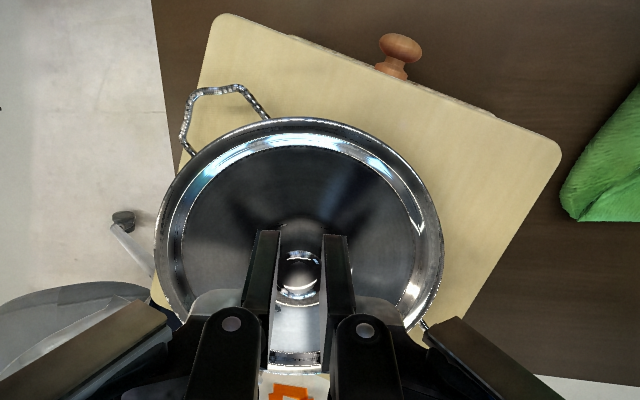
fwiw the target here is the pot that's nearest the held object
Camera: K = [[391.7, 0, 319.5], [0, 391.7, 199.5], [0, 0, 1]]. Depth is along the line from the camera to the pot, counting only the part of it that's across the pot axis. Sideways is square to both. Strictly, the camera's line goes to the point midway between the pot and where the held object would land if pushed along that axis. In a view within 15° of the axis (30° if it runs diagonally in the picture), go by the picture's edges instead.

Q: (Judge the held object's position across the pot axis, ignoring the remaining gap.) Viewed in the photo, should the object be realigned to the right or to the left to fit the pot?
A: Right
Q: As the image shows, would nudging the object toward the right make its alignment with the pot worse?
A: No
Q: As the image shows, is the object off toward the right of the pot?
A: No
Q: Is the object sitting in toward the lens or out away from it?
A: in
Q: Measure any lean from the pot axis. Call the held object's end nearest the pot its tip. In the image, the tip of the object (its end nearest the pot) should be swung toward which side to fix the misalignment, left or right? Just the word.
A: right
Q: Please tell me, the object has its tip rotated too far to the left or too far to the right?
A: Too far to the left.
